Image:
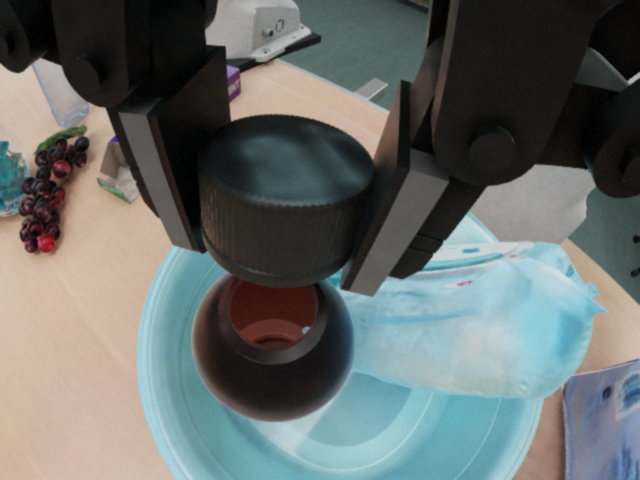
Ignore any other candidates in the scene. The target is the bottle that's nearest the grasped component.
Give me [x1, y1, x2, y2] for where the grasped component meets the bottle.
[140, 100, 440, 400]
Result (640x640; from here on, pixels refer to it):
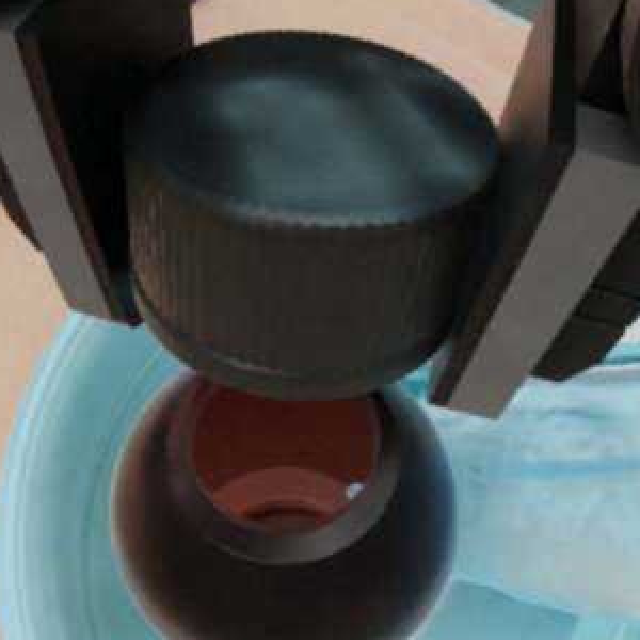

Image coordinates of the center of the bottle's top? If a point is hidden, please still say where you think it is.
[283, 446]

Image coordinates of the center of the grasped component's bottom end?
[297, 267]

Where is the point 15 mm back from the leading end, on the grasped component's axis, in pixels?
[314, 130]

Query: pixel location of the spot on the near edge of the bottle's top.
[282, 564]

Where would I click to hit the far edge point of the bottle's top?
[285, 340]

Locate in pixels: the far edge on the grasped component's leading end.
[299, 171]

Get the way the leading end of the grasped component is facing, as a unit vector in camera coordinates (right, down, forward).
[-0.17, 0.70, 0.70]

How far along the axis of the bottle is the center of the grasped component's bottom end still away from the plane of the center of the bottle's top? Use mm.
36.1 mm

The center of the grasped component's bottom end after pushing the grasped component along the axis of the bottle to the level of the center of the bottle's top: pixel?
[291, 411]

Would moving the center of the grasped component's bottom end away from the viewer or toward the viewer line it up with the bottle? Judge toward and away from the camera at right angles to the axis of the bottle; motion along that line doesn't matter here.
Toward

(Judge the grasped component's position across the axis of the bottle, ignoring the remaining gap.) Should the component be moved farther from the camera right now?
No

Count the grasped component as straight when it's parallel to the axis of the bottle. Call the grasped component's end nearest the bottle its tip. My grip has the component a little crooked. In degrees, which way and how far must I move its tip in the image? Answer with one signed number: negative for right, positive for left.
-3°

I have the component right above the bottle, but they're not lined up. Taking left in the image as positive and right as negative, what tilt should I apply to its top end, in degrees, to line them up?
3°

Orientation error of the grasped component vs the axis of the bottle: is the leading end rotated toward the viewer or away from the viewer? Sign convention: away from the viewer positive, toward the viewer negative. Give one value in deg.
-13

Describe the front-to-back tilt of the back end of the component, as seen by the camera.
Leaning away from the camera
